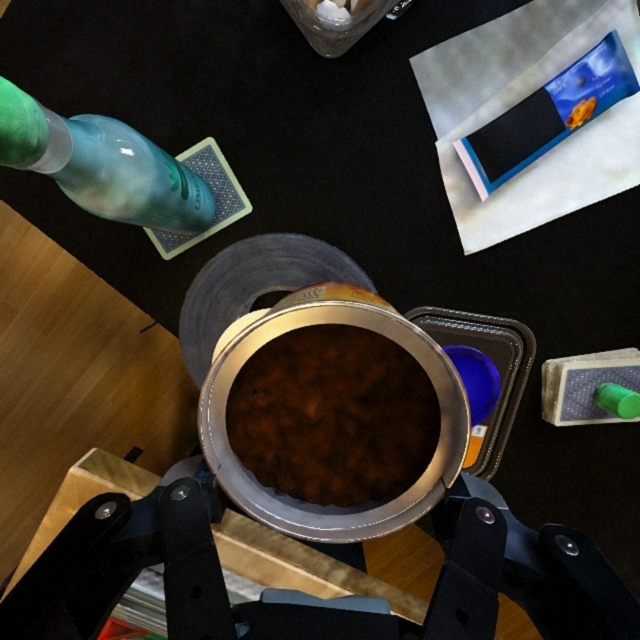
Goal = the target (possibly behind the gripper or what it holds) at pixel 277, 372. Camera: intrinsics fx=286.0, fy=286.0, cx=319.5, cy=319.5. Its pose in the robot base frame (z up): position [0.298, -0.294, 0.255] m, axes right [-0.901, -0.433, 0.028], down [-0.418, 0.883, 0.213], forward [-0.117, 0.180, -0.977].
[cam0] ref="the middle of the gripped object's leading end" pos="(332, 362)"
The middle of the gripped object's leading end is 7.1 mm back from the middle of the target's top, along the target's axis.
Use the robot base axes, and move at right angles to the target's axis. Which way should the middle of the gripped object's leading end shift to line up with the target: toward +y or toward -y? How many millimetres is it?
+y, 19.9 mm
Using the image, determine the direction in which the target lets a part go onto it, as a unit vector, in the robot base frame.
[0.00, 0.00, -1.00]
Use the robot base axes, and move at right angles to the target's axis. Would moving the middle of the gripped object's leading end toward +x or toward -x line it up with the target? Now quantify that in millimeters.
+x, 23.4 mm
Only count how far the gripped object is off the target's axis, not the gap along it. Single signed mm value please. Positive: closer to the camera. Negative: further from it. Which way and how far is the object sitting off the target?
10.1
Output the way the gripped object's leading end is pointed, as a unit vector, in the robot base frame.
[-0.06, -0.05, -1.00]
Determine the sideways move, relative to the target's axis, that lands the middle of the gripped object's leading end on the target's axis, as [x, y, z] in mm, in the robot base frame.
[23.4, 19.9, 0.0]
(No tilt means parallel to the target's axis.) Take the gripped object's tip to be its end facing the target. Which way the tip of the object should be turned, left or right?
It should be turned to the left.
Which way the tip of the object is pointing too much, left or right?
It points too much to the right.
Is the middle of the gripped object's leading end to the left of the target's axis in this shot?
no
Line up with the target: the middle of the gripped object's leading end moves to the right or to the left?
left
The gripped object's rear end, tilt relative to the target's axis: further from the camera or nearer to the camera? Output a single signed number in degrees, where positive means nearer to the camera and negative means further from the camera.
-1
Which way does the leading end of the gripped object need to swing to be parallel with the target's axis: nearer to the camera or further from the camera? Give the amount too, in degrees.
further, 1 degree
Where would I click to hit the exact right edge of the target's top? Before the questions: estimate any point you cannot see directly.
(342, 376)
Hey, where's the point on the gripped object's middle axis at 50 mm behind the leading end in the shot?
(331, 415)
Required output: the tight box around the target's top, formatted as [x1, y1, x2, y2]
[211, 307, 342, 430]
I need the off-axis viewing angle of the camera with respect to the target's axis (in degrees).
24 degrees
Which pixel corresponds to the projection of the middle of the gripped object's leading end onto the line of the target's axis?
(275, 377)
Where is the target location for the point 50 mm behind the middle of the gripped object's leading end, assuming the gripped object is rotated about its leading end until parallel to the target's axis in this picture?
(342, 413)
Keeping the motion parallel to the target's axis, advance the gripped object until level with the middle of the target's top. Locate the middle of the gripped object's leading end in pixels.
(331, 358)
